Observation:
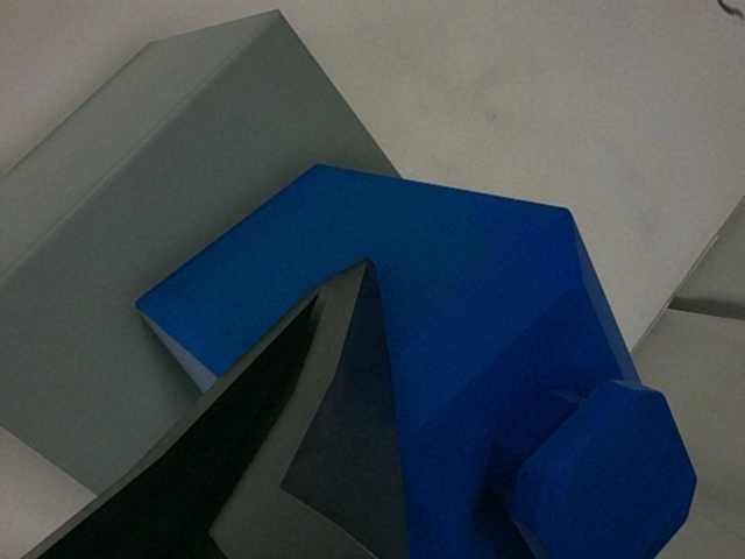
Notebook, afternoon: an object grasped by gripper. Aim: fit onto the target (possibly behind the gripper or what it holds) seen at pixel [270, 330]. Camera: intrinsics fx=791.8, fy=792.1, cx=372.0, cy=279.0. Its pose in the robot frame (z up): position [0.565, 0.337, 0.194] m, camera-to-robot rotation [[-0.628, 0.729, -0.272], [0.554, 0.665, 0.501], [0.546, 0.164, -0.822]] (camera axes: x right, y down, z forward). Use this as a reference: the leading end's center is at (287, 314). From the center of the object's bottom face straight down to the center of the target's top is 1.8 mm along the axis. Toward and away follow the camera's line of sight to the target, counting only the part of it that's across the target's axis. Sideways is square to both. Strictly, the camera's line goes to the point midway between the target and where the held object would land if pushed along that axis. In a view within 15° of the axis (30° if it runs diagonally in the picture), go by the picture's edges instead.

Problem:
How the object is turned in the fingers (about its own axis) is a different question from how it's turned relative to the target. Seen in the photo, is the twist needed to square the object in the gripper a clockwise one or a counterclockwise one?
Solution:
It's a counterclockwise twist.
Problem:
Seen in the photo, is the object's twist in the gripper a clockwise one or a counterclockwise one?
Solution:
It's a clockwise twist.
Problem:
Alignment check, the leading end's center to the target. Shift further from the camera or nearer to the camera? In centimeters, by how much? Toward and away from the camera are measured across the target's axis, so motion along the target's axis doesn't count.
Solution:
0.11 cm nearer
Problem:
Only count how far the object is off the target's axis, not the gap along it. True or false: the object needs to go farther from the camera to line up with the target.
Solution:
False
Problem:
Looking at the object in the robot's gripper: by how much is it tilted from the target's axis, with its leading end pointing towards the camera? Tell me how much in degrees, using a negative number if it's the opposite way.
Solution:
-0.6
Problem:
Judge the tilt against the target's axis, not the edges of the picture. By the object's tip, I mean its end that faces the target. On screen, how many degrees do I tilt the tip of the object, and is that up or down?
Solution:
2.9°, down
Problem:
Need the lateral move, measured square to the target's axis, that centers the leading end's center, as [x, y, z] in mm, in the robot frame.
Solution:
[4.6, 0.4, 0.0]
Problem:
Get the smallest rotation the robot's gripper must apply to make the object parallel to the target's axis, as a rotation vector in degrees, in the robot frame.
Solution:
[0, -3, 0]
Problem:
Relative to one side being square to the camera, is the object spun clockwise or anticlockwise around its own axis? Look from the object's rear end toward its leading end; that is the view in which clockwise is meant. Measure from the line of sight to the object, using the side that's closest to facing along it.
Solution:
clockwise
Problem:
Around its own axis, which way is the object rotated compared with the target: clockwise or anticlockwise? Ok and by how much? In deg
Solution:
8.5° clockwise
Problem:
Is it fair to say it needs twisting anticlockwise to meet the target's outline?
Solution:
Yes
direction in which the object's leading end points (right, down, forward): [-0.52, -0.20, 0.83]
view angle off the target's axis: 29.2°
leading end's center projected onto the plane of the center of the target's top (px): (283, 313)
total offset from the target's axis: 0.46 cm
